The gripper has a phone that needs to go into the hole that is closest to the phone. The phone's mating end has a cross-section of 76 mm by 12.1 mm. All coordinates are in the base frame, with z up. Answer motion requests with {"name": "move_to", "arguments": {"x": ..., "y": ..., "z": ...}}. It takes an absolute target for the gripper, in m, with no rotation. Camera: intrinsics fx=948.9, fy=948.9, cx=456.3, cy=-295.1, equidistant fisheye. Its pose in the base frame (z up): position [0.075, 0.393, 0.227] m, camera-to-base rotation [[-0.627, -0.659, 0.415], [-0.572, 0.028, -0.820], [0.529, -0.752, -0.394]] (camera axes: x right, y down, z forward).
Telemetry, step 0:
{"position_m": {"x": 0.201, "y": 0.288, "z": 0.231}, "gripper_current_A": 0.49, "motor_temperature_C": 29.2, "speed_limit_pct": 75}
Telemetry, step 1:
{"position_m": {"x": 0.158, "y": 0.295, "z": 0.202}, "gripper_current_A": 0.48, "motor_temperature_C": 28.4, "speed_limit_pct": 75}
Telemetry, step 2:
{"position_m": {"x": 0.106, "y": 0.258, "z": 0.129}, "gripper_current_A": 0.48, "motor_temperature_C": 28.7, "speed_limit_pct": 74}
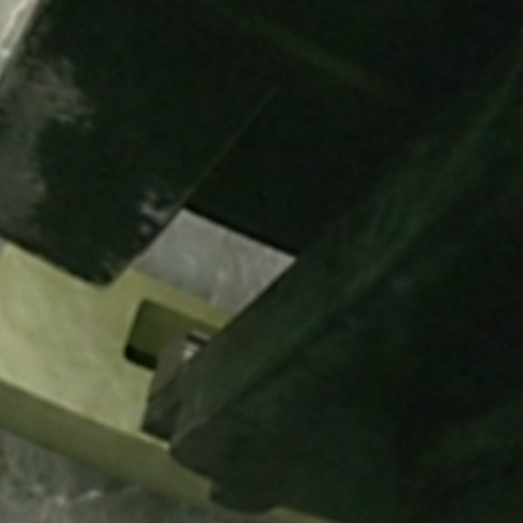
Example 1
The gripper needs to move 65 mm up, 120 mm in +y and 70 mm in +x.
{"name": "move_to", "arguments": {"x": 0.176, "y": 0.378, "z": 0.194}}
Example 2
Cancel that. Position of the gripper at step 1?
{"x": 0.158, "y": 0.295, "z": 0.202}
